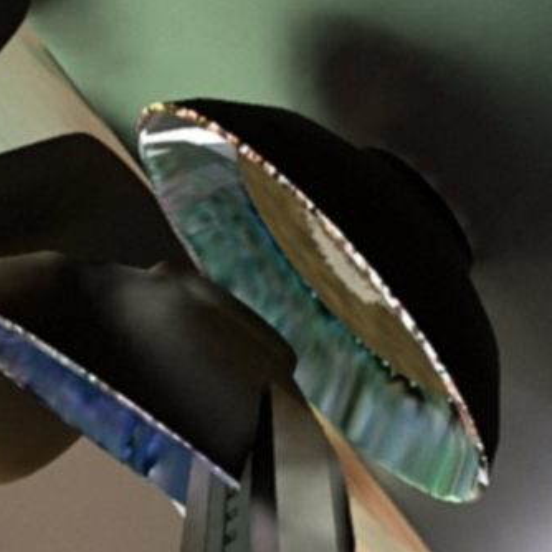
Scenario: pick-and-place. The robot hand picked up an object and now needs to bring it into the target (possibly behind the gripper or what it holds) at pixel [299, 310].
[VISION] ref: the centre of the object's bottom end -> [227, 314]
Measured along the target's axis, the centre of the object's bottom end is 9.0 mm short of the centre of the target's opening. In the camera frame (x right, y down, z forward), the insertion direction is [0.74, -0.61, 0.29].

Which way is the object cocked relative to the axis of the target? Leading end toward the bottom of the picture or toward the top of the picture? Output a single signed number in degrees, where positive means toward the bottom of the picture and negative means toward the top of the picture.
-14

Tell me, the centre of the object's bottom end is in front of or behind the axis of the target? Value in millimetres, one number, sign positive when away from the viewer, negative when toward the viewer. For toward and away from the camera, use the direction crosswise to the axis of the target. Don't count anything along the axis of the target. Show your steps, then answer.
Leading end at [227, 314], target at [299, 310]
Gap along the axis ≈ 9.0 mm
Pushed straight in, it lands at [266, 280]
Its miss has a component of 5.6 px away from the viewer
Scale that way ≈ 1.48 px/mm
Offset = 5.6 / 1.48 = 3.8 mm
Final answer: 3.8
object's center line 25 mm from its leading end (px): [139, 435]
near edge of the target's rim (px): [358, 265]
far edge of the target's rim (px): [257, 341]
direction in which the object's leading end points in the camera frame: [0.56, -0.77, 0.30]
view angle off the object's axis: 78 degrees
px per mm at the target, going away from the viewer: 1.5
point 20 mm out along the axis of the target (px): [209, 387]
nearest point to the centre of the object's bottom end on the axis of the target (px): [259, 344]
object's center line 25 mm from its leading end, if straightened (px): [113, 410]
